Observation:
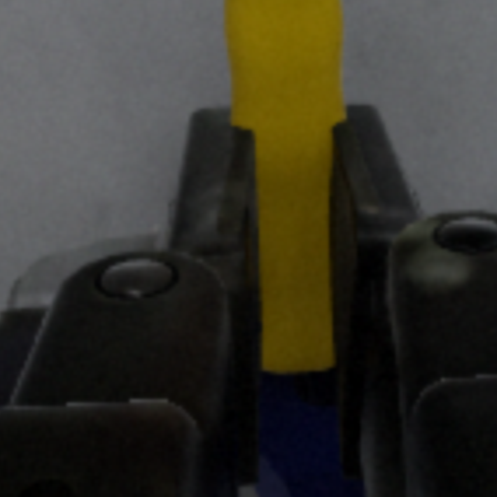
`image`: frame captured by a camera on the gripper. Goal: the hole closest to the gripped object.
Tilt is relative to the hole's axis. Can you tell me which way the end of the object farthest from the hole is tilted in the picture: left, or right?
Right

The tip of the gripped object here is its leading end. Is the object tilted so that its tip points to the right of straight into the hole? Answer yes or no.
no

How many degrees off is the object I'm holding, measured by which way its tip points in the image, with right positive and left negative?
-17°

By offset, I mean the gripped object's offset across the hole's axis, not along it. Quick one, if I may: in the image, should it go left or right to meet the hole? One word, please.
right

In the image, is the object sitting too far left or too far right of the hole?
Left

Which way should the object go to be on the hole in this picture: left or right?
right

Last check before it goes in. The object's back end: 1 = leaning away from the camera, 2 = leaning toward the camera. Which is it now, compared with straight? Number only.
1
